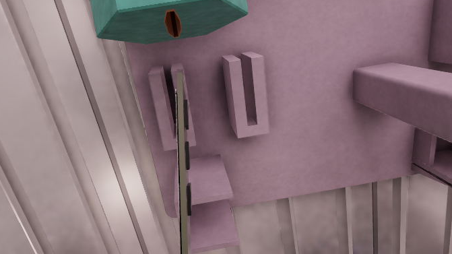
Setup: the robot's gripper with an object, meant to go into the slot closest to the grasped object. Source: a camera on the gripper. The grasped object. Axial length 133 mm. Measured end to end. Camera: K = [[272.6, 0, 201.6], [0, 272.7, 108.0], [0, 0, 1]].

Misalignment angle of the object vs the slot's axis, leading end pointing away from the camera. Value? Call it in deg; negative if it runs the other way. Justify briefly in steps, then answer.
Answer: If it were straight, the object would be seen about 88° from end-on
It's seen about 75° from end-on
Its rear end leans 88 - 75 = 13° toward the camera, so its leading end points away from the camera
Answer: 13

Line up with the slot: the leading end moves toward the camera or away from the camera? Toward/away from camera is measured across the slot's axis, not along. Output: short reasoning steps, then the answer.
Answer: Leading end at [182, 86], slot at [173, 26]
Gap along the axis ≈ 19.6 mm
Pushed straight in, it lands at [172, 31]
Its miss has a component of 4.9 px away from the camera
Scale that way ≈ 0.72 px/mm
Offset = 4.9 / 0.72 = 6.8 mm
Answer: toward

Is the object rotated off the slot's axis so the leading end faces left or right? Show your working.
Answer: Leading end at [182, 86]
50 mm back along its center line: [186, 234]
If it were straight, that would be at [204, 219]
The difference has a component of 18.8 px left
At about 2.88 px/mm, that's 18.8 / 2.88 = 6.5 mm
Its rear end leans asin(6.5 / 50) = 7° that way, so its leading end points right
Answer: right

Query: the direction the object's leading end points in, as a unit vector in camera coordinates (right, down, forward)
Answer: [-0.04, -0.98, 0.18]

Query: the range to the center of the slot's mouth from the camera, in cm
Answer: 9.4 cm

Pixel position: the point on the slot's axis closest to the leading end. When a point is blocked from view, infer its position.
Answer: [183, 85]

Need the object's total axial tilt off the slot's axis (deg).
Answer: 15°
